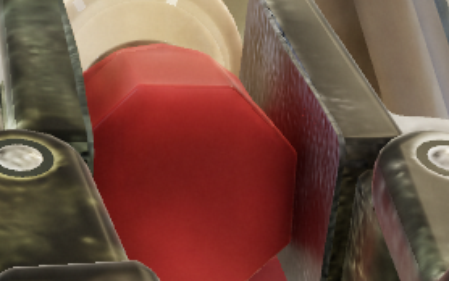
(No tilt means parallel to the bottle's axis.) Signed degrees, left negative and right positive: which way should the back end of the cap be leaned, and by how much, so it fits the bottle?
-8°
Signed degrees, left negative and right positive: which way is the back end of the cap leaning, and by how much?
+8°
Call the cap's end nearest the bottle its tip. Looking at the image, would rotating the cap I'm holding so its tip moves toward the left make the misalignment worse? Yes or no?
Yes
